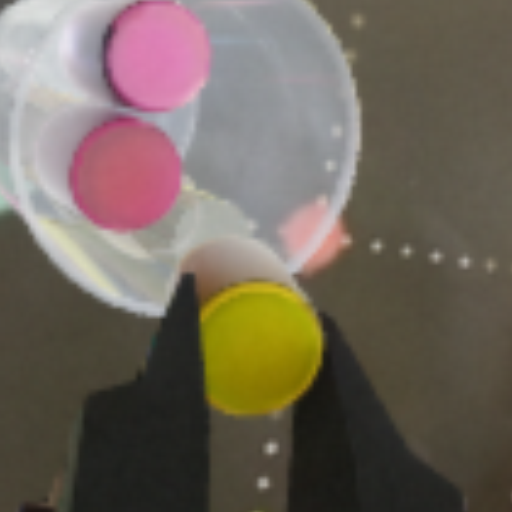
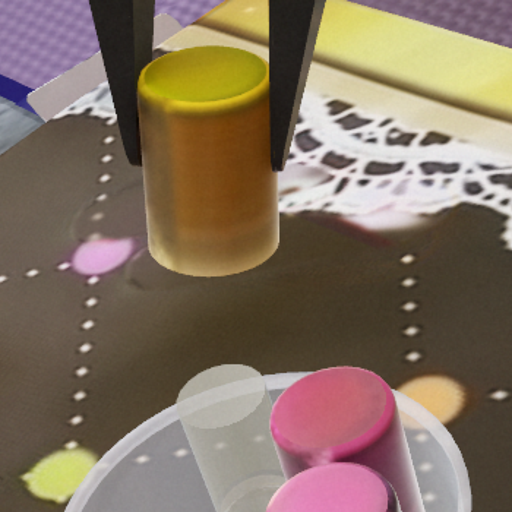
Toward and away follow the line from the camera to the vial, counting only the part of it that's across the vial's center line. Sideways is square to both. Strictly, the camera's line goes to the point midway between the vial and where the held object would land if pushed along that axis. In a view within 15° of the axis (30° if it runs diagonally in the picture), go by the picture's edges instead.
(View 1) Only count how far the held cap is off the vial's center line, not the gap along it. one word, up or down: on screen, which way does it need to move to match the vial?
up
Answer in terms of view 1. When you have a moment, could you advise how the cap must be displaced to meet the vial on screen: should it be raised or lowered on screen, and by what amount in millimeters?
Raised, 5.9 mm
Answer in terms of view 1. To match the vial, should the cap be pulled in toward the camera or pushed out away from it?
Pushed out
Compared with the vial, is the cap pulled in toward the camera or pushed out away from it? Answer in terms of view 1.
Pulled in
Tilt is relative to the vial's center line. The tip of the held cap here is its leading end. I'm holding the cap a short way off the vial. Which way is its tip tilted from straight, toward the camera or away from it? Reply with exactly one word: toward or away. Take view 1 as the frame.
away
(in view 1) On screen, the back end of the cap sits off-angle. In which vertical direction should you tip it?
Up
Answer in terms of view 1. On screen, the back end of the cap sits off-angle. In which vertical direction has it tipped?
Down
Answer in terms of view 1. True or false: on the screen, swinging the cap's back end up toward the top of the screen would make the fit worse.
False
